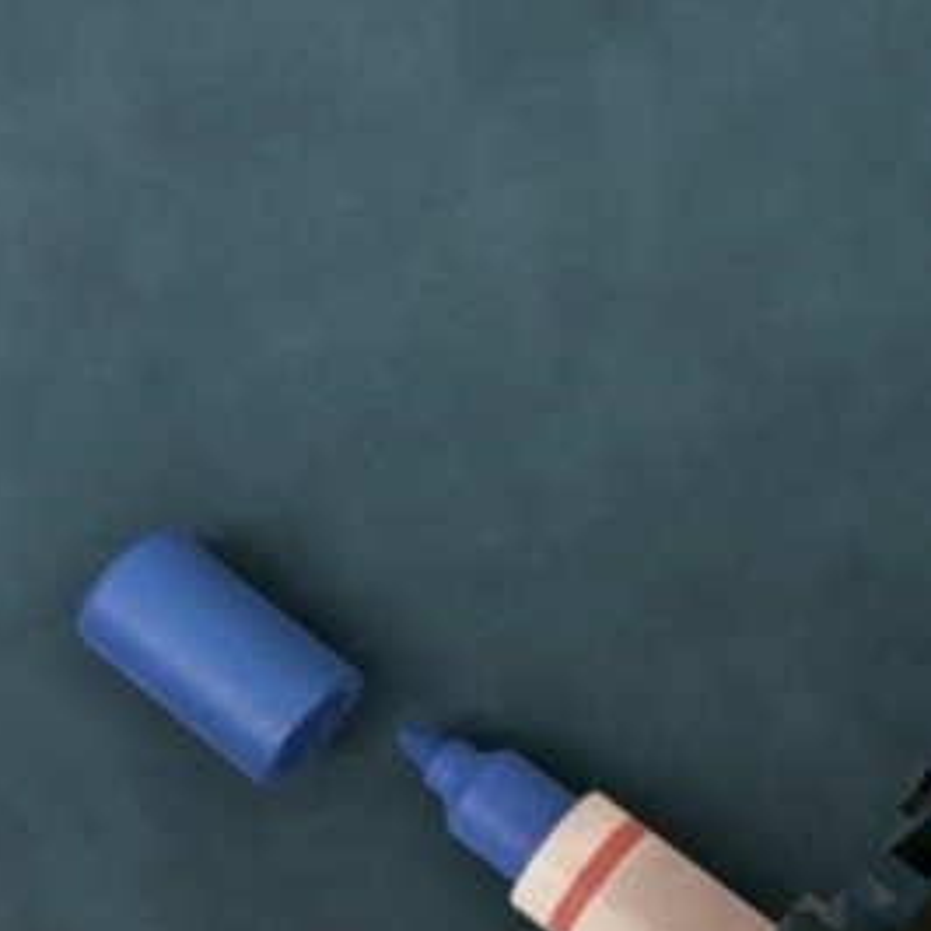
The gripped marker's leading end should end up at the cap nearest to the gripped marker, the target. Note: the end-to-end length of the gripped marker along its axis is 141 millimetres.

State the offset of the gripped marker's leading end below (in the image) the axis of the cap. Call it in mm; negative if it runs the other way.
-7.3
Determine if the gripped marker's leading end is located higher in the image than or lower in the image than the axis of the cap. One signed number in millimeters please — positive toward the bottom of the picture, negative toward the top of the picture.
-7.3
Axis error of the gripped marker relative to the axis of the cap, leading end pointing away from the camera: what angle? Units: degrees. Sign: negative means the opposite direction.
7
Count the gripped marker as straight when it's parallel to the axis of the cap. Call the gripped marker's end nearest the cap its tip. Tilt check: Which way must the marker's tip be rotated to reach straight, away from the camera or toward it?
The tip must be rotated 7° toward the camera.
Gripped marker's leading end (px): [402, 730]
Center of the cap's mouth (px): [314, 731]
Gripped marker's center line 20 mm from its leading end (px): [520, 820]
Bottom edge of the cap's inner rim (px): [277, 773]
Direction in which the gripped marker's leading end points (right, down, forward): [-0.80, -0.59, 0.13]
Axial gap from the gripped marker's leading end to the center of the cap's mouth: 8.3 mm
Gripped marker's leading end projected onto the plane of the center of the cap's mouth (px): [353, 690]
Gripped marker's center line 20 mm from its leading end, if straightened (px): [520, 825]
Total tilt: 7 degrees
